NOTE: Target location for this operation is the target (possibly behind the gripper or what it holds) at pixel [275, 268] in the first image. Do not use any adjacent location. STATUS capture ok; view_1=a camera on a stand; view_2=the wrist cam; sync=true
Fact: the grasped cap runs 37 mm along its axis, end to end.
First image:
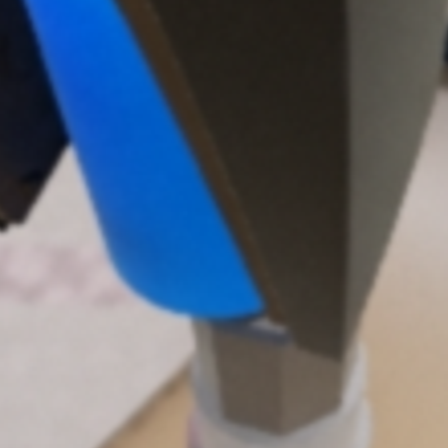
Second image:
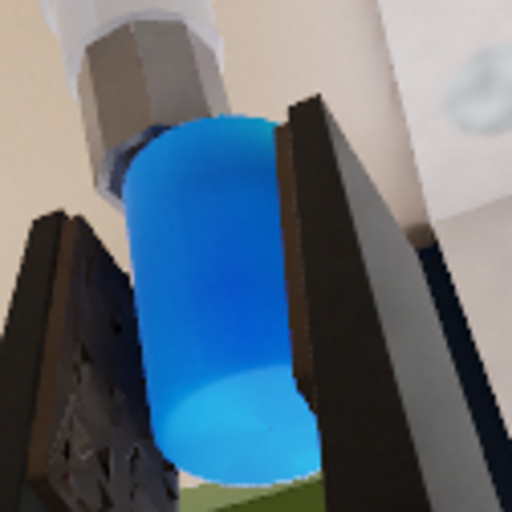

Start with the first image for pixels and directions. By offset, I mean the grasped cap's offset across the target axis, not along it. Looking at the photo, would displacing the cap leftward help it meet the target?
No
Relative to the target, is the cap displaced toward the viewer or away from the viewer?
Away from the viewer
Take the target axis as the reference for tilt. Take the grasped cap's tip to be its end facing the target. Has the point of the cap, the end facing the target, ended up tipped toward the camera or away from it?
Away from it
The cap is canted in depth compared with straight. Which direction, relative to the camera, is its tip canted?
Away from the camera
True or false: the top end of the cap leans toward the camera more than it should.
True
